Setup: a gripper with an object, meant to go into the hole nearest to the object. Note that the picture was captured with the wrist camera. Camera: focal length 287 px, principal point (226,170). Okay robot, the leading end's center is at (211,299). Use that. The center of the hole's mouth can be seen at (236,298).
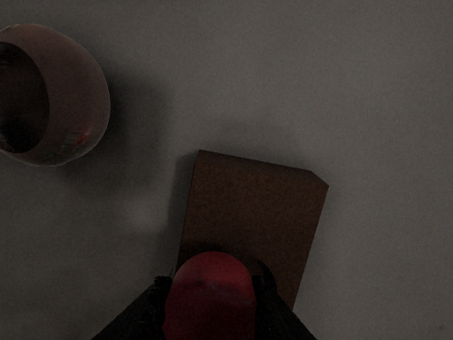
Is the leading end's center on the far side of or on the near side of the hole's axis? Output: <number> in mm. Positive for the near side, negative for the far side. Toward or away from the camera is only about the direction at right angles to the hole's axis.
+7.5
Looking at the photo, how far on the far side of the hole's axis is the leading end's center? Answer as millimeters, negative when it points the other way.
-7.5
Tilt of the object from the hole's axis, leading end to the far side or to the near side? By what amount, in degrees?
Far side, 1°
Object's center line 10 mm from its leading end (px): (210,321)
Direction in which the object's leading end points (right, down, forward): [0.00, -0.23, 0.97]
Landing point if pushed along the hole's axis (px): (212,280)
